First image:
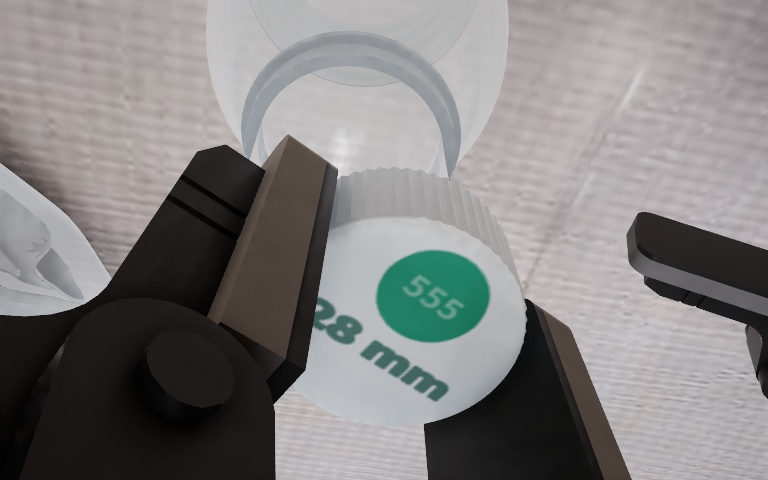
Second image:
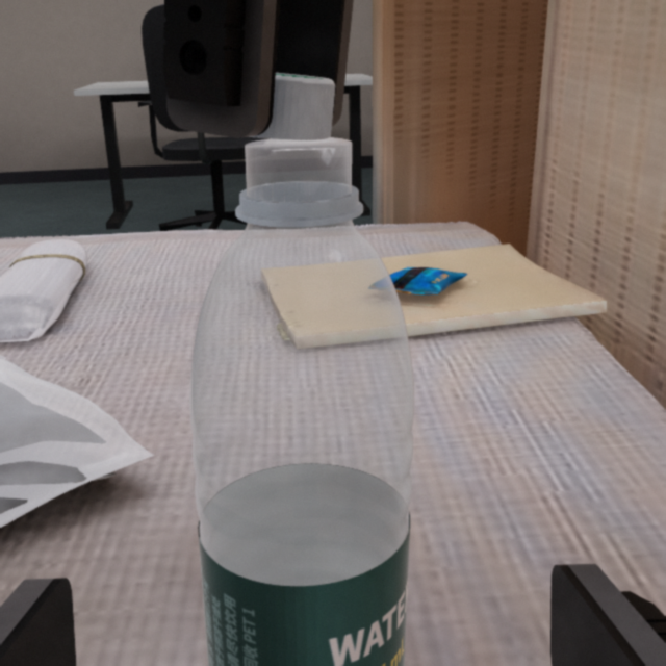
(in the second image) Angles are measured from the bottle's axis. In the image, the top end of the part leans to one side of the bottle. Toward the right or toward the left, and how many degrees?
Toward the right, 7°
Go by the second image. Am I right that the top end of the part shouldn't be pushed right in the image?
Yes
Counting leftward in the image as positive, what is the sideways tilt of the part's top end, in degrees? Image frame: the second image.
-7°
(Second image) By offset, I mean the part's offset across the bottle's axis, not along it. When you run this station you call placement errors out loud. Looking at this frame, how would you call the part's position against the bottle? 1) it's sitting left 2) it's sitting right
1
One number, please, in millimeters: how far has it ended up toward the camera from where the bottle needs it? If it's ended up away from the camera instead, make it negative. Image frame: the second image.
+7.1 mm
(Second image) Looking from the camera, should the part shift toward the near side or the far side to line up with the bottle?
Far side
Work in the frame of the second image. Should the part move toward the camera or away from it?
away
